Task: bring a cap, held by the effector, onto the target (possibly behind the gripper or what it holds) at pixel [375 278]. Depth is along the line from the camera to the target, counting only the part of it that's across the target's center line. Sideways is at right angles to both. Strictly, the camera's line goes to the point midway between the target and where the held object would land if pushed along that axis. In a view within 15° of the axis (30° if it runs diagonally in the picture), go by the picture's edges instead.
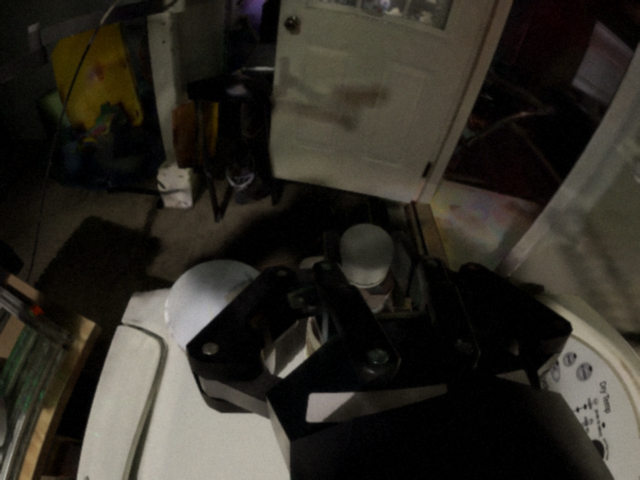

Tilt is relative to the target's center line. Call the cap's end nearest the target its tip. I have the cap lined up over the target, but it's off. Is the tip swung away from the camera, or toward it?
Away from the camera.
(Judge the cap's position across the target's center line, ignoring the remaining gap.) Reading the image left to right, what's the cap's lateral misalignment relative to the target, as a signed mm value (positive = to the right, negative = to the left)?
-10.7 mm
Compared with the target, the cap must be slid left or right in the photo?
Right
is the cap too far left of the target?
yes
